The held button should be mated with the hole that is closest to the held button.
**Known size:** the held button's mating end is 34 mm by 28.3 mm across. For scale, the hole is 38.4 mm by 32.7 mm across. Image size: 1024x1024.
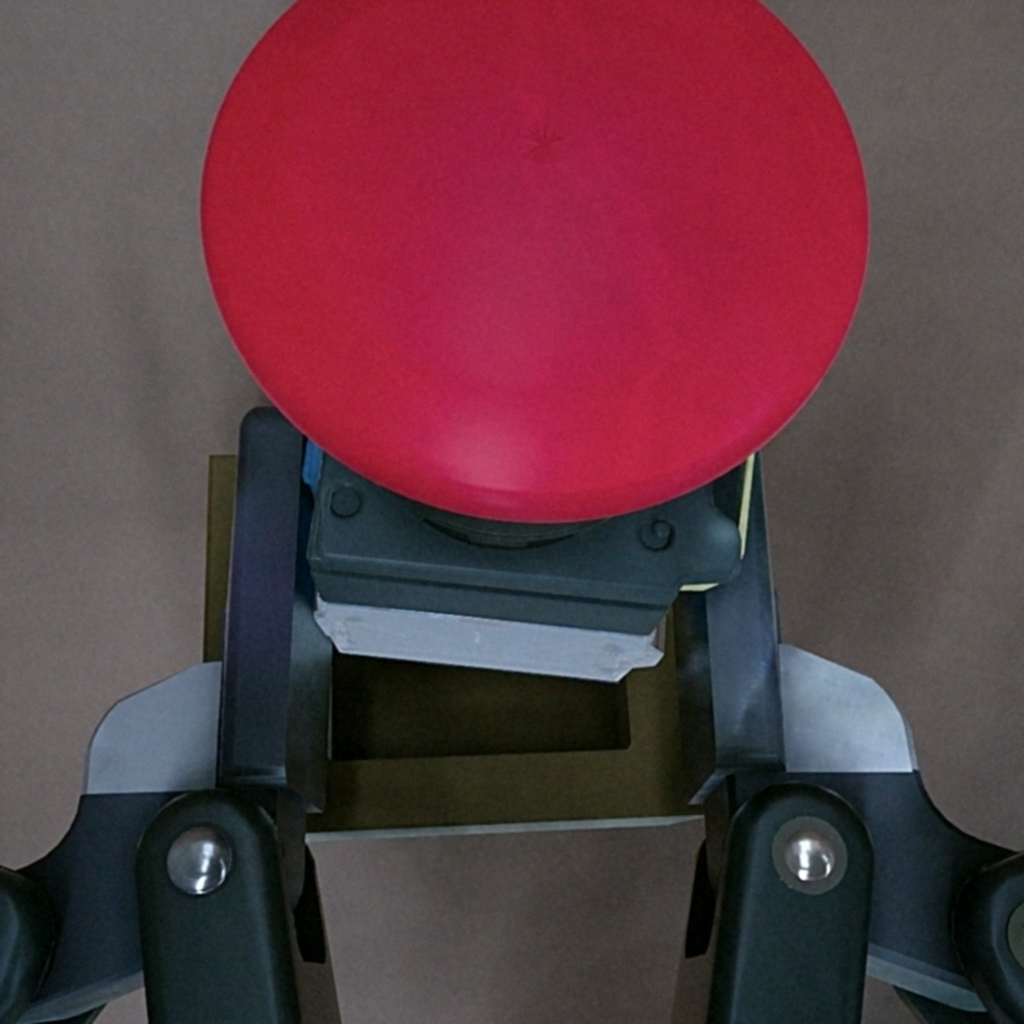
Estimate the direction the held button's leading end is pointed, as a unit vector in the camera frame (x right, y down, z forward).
[-0.05, 0.31, 0.95]
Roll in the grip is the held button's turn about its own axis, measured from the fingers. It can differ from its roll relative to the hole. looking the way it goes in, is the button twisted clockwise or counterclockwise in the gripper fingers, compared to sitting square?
clockwise
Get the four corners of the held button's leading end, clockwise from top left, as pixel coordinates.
[372, 431], [631, 459], [616, 685], [340, 656]
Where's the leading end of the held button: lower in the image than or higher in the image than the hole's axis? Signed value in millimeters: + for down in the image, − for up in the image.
-5.8
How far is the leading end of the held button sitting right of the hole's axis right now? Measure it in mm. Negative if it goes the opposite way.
+0.8
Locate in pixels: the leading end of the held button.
[490, 554]
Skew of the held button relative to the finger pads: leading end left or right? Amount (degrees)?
3° left
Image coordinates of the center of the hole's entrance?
[476, 627]
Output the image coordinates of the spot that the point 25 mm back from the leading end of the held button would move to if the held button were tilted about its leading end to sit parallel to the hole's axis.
[509, 488]
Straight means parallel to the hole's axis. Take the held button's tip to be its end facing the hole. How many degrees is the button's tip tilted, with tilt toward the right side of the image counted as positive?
2°
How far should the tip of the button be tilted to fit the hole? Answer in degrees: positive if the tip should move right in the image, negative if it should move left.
-2°
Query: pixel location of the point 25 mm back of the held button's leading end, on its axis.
[500, 484]
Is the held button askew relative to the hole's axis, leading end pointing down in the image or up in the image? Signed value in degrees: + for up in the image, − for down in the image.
-1
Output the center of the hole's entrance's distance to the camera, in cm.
15.2 cm
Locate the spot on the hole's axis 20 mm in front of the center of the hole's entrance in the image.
[486, 591]
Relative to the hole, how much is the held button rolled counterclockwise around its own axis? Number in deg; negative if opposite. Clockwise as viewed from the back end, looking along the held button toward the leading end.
-8
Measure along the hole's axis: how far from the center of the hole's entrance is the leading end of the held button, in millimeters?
Hard to tell when looking along the axis: about 5 to 21 mm. A side view would help.
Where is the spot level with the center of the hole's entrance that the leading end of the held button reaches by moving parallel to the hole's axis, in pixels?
[482, 583]
